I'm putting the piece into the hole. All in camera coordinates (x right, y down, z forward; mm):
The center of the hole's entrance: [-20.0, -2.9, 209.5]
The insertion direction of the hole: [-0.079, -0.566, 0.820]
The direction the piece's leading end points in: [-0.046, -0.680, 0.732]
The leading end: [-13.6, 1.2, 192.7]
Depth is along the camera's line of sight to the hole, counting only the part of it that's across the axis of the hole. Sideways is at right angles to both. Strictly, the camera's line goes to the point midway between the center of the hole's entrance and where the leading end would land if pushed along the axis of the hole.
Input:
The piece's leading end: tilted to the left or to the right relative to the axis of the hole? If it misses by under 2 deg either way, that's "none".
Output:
none
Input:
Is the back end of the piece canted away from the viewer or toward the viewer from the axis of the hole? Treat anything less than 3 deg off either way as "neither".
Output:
Away
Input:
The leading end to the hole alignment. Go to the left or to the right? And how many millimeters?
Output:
4.8 mm left
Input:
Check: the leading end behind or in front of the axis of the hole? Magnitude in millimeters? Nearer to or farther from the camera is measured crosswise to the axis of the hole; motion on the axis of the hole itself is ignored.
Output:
6.3 mm in front
